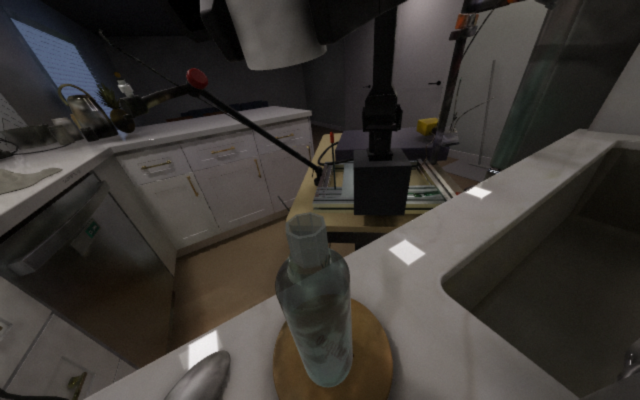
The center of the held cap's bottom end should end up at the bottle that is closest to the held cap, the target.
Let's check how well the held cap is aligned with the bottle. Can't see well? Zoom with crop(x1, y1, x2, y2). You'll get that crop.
crop(60, 0, 400, 340)
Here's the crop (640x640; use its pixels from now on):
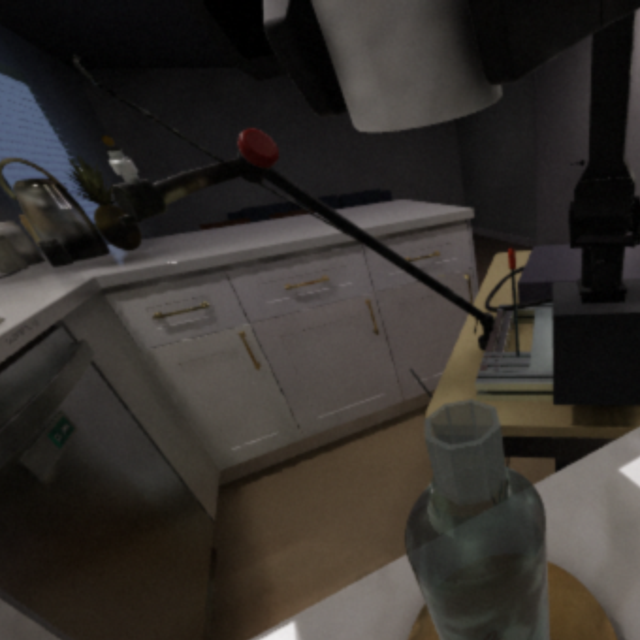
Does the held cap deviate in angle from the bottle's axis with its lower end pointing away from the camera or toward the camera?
Away
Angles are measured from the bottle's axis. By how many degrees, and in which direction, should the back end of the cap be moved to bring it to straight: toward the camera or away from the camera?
13°, away from the camera
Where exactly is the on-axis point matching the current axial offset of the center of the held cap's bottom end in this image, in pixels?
x=406, y=109
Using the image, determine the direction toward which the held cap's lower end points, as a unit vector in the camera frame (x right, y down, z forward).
[0.15, 0.69, 0.70]
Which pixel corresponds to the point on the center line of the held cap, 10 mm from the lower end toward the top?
x=408, y=21
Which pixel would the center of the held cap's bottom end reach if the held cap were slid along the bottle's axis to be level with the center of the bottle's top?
x=473, y=410
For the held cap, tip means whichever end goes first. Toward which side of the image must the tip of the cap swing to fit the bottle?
Left
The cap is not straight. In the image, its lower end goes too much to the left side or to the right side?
right
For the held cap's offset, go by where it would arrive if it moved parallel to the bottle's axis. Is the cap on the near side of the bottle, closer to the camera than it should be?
No
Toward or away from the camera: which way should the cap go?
Toward the camera
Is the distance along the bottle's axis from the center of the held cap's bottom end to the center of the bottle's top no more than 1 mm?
No
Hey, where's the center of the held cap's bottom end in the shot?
x=428, y=110
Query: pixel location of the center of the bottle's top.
x=461, y=422
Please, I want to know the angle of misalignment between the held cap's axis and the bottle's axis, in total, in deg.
14 degrees
